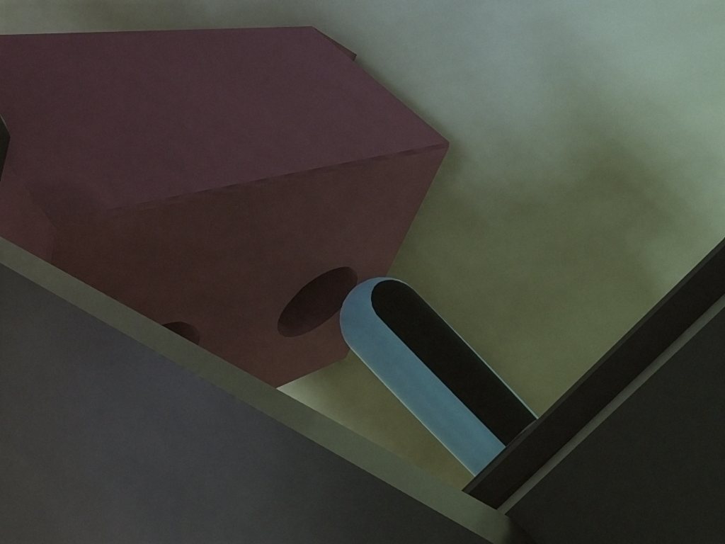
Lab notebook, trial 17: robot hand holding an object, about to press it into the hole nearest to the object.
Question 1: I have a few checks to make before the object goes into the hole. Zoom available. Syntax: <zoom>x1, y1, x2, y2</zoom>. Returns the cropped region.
<zoom>190, 120, 590, 520</zoom>
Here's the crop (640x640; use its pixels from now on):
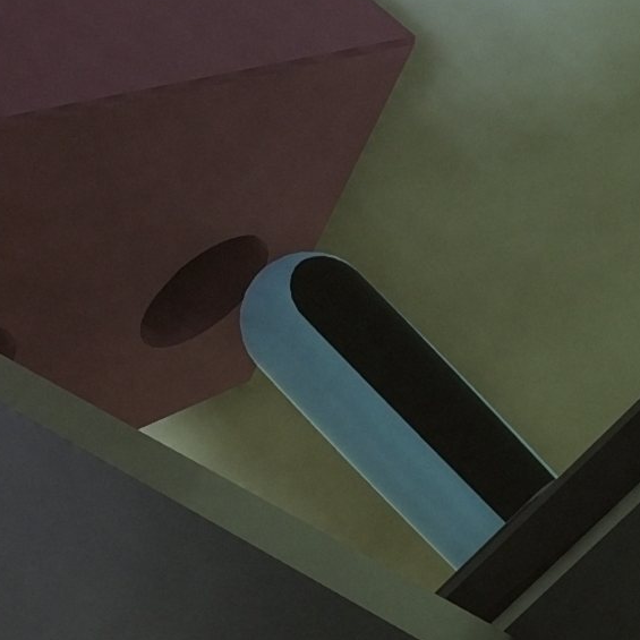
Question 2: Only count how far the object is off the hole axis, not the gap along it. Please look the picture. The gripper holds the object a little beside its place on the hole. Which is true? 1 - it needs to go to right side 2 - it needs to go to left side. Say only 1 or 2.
2
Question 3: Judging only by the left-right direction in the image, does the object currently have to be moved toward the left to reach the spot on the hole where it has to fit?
Yes
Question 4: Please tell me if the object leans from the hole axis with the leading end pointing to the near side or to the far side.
near side
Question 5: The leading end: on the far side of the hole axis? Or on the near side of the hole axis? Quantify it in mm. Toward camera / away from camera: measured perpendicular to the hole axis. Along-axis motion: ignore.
near side, 5.8 mm
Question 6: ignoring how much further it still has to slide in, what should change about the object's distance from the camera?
make it farther
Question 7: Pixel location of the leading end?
[264, 271]
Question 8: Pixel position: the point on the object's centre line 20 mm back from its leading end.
[396, 412]
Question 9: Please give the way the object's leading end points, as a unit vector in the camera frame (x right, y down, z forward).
[-0.66, -0.69, 0.29]
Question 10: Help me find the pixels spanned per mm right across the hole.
9.1
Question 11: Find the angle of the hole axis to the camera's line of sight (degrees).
64 degrees
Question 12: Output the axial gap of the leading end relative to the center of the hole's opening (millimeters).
5.7 mm
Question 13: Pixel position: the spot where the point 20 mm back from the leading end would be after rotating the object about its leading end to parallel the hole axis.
[393, 406]
